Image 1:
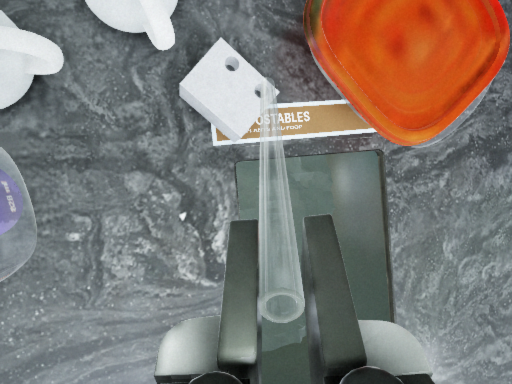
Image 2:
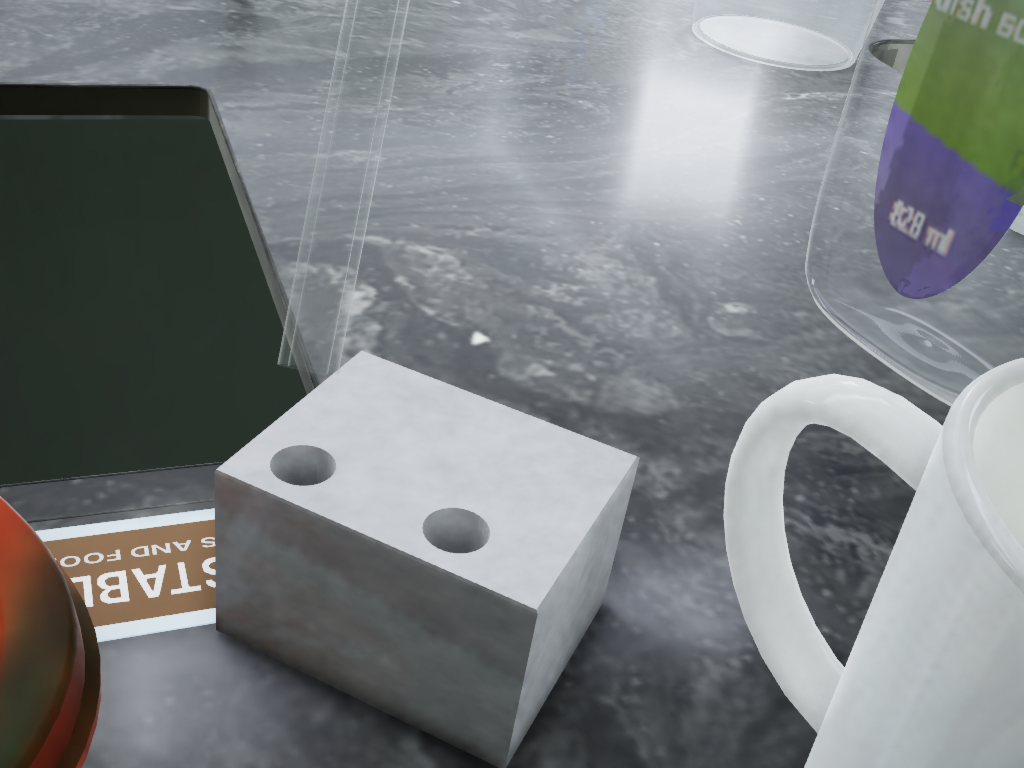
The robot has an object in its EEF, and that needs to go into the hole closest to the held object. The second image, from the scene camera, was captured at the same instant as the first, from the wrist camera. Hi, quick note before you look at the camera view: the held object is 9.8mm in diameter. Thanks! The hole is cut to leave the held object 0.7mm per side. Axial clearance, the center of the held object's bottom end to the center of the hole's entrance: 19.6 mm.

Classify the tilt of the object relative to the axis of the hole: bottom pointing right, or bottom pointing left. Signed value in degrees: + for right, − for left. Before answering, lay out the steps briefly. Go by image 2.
Bottom at [307, 369]
50 mm back along its center line: [365, 64]
If it were straight, that would be at [321, 69]
The difference has a component of 47.1 px right
At about 6.78 px/mm, that's 47.1 / 6.78 = 6.9 mm
Its rear end leans asin(6.9 / 50) = 8° that way, so its bottom points left
=> -8
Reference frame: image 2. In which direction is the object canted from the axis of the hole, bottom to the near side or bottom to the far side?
Near side
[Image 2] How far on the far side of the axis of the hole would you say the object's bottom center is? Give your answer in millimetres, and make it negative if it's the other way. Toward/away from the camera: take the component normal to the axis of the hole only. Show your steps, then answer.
Image 2: bottom at [307, 369], hole at [303, 464]
Image 1: bottom at [267, 84], hole at [261, 90]
Let g be the gap along the axis, d the offset away from image 2's camera, and s the offset to the right in image 2
s ≈ 0.0 mm
In image 2 it looks 15.5 mm out along the axis: 0.78 g + 0.62 d = 15.5
In image 1 it looks 6.3 mm out along the axis: 0.33 g - 0.78 d - 0.53 s = 6.3
Solving: g = 19.7 mm, d = 0.2 mm
=> 0.2
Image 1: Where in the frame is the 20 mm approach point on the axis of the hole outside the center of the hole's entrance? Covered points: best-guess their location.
[267, 83]
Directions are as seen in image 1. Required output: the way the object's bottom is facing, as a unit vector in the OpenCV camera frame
[0.01, -0.49, 0.87]
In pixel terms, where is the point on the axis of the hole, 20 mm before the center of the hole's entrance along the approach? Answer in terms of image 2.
[307, 368]
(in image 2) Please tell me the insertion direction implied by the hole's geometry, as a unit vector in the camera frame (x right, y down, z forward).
[-0.14, 0.82, 0.55]
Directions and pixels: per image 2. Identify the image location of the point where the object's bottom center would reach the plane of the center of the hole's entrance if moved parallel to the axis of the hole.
[303, 464]
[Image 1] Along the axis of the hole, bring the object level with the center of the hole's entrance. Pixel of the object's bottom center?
[261, 91]
